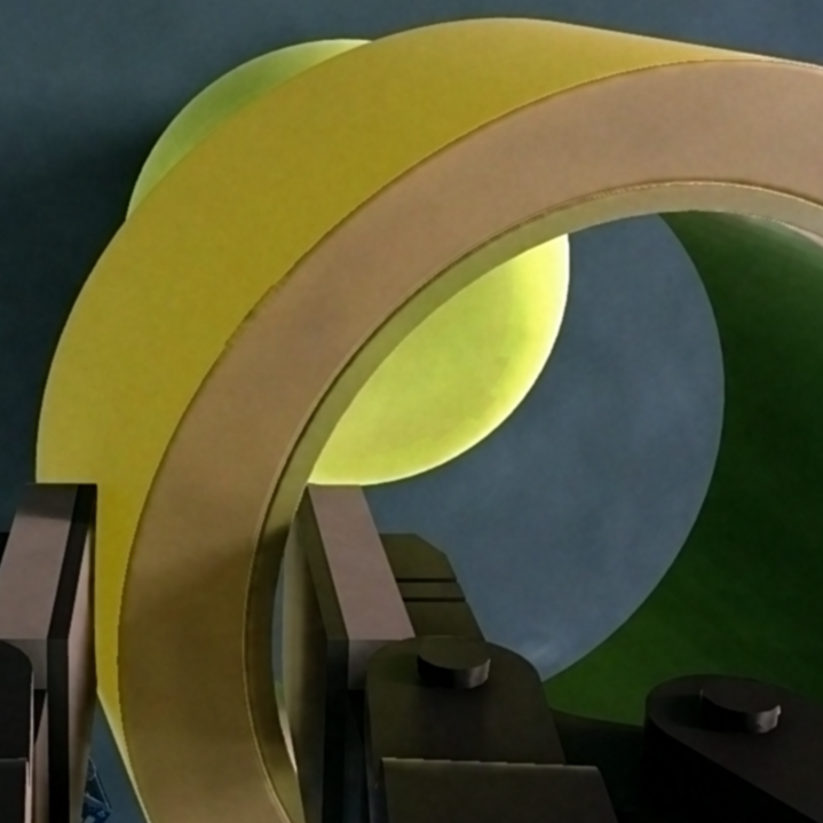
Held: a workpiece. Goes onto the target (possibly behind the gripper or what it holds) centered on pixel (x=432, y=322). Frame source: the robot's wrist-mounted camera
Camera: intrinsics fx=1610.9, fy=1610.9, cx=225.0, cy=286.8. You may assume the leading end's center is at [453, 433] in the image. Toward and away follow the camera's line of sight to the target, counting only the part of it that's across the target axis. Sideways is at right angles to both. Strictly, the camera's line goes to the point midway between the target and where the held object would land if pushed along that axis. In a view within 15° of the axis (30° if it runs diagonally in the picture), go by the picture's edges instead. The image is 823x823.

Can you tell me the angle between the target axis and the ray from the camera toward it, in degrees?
29°

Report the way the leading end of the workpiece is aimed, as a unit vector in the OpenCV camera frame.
[-0.25, -0.23, 0.94]

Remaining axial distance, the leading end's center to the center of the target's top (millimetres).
9.9 mm

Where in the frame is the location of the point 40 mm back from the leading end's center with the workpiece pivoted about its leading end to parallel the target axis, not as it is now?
[619, 565]

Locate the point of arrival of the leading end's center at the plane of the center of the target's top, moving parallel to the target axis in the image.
[420, 408]

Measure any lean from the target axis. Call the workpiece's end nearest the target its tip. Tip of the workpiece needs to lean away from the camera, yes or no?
No

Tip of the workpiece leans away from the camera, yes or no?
Yes
